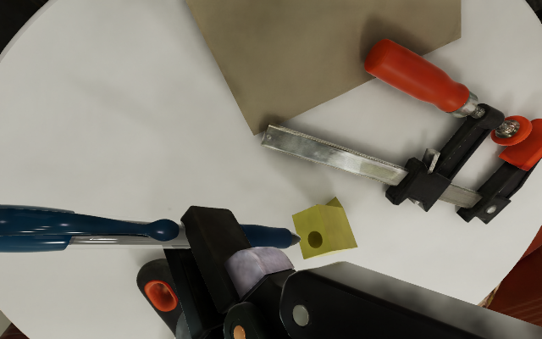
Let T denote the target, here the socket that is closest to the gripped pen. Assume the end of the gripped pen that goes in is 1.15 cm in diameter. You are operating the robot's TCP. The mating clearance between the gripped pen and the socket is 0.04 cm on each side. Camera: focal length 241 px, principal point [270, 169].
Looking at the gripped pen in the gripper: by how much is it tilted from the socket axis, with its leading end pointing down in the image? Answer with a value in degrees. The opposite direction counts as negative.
3
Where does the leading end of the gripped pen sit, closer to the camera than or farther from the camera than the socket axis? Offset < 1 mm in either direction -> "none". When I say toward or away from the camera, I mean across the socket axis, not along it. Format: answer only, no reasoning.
closer
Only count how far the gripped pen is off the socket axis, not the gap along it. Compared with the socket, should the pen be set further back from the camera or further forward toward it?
Further back
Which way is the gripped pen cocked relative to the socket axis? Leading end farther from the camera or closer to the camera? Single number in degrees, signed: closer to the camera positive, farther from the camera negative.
-3
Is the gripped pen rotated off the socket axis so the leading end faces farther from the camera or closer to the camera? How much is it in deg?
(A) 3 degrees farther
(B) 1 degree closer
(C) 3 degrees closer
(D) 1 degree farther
A
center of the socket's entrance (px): [315, 239]
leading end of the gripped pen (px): [298, 238]
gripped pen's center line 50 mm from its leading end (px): [241, 236]
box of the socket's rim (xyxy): [307, 230, 322, 248]
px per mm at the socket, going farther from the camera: 1.2
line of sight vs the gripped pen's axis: 31 degrees
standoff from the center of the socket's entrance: 30 mm
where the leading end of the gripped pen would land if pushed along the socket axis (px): [322, 237]
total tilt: 4 degrees
